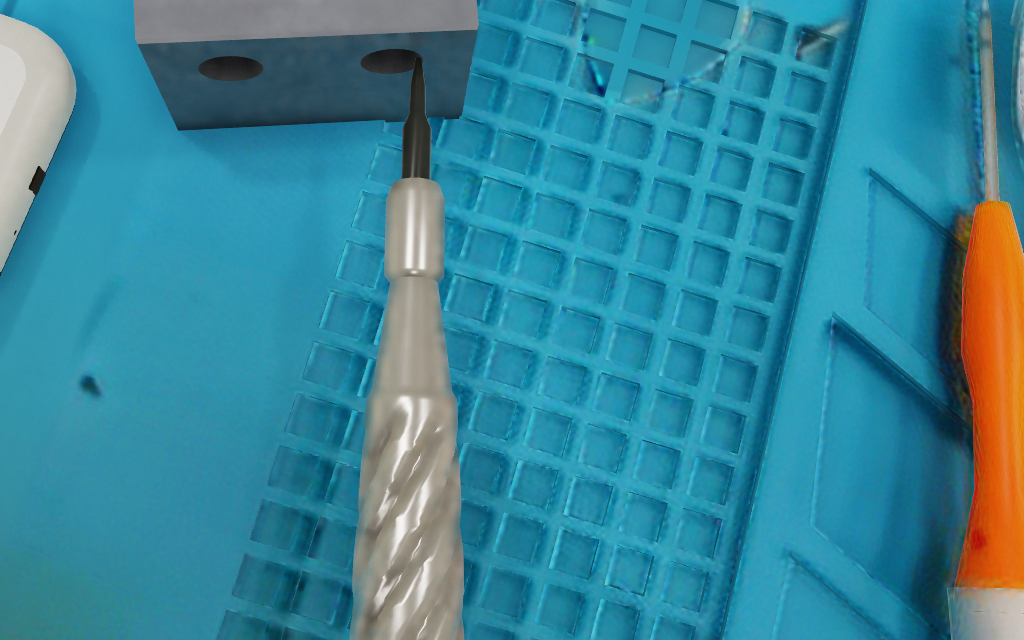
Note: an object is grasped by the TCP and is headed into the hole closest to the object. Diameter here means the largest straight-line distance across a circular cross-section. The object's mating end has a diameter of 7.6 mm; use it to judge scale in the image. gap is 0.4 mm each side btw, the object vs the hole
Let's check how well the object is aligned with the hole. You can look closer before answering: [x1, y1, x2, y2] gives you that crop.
[280, 0, 620, 340]
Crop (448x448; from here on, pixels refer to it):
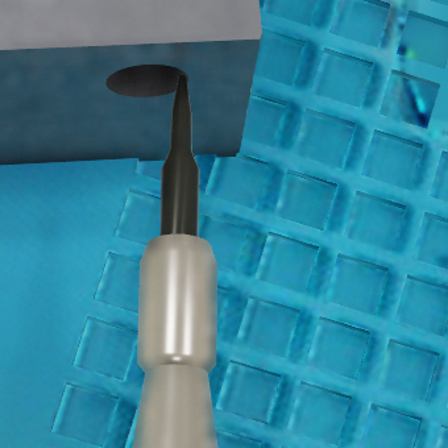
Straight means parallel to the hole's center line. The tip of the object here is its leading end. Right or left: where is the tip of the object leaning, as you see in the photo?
right
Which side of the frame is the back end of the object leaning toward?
Left
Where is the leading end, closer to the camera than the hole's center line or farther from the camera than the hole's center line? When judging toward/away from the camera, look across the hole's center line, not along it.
Closer
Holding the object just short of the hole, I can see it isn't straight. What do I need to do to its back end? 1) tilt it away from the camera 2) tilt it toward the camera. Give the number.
1
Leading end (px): (182, 77)
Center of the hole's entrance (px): (147, 81)
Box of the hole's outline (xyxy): [105, 64, 188, 97]
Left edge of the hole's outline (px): (105, 83)
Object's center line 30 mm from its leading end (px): (176, 363)
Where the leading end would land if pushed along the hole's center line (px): (181, 66)
